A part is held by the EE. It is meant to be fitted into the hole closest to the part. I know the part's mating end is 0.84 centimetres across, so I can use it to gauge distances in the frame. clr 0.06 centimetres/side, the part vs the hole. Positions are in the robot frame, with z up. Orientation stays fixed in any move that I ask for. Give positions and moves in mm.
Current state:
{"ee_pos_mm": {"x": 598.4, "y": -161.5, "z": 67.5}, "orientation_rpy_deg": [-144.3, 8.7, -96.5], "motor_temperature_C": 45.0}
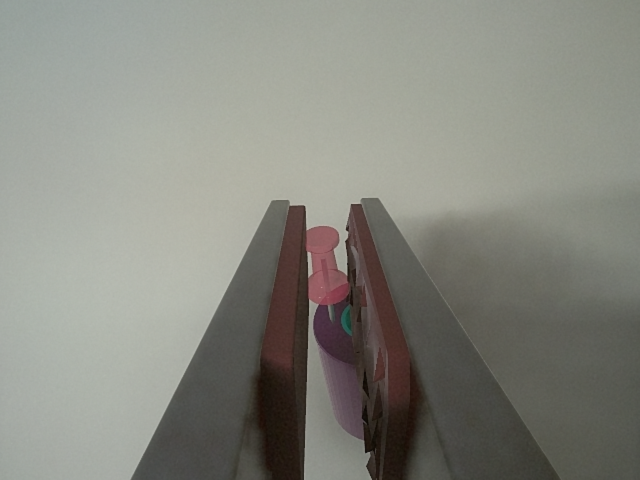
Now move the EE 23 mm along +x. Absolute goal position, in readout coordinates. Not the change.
{"x": 621.4, "y": -161.5, "z": 67.5}
